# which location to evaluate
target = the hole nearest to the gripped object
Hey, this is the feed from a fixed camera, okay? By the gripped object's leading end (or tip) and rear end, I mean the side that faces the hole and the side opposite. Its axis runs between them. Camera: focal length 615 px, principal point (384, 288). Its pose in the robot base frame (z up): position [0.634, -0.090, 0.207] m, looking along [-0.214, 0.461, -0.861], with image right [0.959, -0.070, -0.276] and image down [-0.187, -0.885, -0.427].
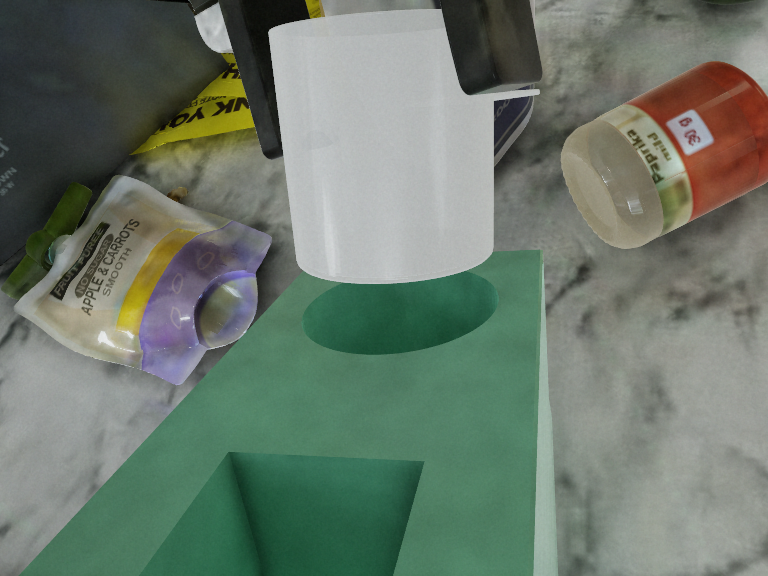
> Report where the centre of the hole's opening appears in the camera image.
(399, 304)
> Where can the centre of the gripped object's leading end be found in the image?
(394, 255)
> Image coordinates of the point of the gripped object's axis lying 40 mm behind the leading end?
(383, 70)
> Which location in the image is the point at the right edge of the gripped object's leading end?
(493, 248)
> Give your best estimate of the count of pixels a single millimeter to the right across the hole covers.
4.3
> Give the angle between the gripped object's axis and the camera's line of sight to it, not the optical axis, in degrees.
75°
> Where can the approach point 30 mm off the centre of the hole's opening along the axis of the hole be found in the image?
(381, 178)
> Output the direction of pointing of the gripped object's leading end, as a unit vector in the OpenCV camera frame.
[0.07, 0.95, 0.31]
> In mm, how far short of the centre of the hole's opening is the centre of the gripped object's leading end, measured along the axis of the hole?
11.5 mm
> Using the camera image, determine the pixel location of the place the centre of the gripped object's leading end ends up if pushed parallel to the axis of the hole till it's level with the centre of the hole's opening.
(401, 300)
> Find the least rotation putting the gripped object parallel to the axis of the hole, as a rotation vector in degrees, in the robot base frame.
[5, -3, 2]
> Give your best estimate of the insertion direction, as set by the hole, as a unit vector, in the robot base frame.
[-0.12, -0.64, -0.76]
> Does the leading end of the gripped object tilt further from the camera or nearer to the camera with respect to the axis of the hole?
nearer
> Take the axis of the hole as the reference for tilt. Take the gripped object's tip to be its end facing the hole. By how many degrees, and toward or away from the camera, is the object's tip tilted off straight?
5 degrees, toward the camera.
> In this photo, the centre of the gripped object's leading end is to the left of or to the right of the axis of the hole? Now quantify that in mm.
right, 0.6 mm
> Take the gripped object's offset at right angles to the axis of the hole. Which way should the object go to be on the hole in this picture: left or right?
left
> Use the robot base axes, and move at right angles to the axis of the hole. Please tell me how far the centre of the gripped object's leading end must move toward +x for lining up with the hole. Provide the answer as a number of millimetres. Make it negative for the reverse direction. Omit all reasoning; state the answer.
-0.3
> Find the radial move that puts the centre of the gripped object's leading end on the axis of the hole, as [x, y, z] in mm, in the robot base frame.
[-0.3, -1.5, 1.3]
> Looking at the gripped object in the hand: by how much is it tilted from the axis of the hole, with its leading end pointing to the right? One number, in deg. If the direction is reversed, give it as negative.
-4
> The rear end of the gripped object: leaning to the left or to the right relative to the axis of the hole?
right
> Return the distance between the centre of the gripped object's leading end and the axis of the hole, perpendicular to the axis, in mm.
2.0 mm
